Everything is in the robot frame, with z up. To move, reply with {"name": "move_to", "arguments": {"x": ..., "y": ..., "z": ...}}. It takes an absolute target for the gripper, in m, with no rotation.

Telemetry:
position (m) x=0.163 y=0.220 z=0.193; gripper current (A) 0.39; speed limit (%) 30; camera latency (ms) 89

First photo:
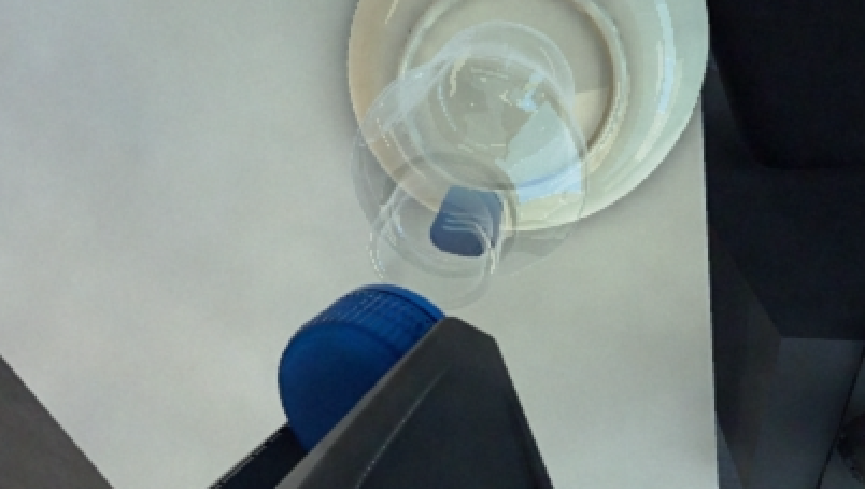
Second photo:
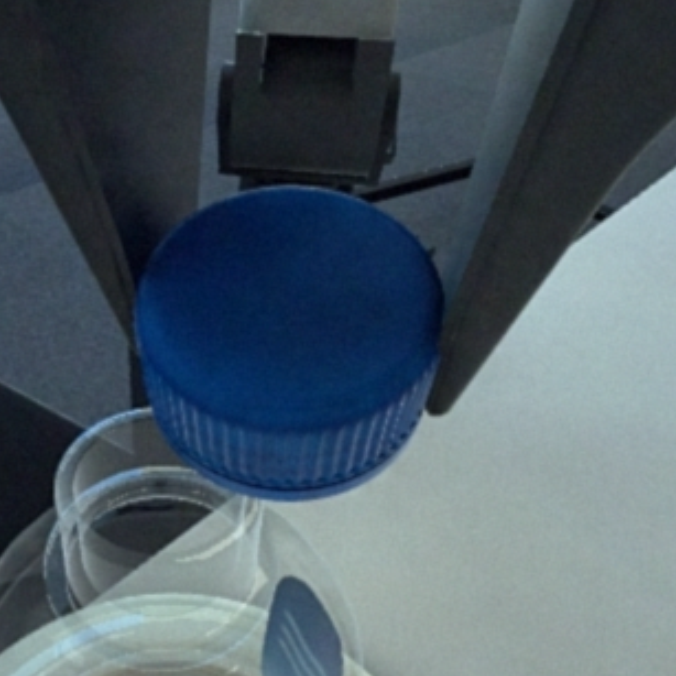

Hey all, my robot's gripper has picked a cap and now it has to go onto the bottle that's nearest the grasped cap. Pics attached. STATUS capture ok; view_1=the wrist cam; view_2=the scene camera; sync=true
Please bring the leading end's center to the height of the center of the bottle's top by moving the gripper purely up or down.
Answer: {"name": "move_to", "arguments": {"x": 0.163, "y": 0.220, "z": 0.179}}

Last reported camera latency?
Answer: 89 ms
